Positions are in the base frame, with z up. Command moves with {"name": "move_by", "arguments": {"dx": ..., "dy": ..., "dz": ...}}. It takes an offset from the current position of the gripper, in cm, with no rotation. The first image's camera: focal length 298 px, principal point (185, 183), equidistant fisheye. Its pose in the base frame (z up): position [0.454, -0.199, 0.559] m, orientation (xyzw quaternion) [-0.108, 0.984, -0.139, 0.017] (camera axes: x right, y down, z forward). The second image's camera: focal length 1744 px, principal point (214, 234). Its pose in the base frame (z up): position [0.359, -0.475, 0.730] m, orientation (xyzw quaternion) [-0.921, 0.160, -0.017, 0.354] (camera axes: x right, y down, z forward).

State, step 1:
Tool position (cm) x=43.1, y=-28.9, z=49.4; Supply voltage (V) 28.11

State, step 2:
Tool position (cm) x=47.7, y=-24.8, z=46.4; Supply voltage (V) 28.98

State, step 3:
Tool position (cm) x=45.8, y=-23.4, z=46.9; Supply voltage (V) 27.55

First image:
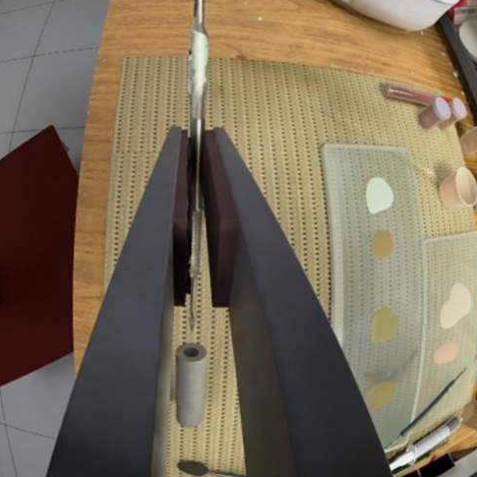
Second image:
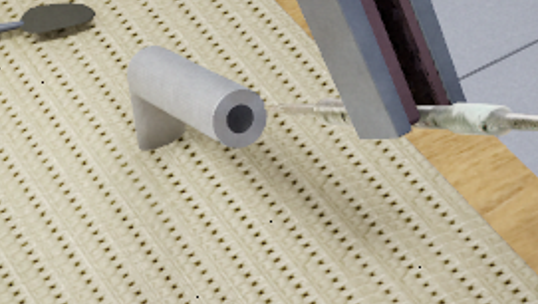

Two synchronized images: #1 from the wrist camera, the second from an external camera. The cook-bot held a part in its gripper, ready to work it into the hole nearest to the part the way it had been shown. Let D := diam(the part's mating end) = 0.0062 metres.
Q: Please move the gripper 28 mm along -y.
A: {"name": "move_by", "arguments": {"dx": 0.0, "dy": -2.8, "dz": 0.0}}
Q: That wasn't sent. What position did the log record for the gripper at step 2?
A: x=47.7, y=-24.8, z=46.4
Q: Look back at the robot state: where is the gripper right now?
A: x=45.8, y=-23.4, z=46.9
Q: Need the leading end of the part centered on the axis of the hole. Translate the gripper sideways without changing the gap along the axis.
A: {"name": "move_by", "arguments": {"dx": 0.1, "dy": -0.4, "dz": -0.7}}
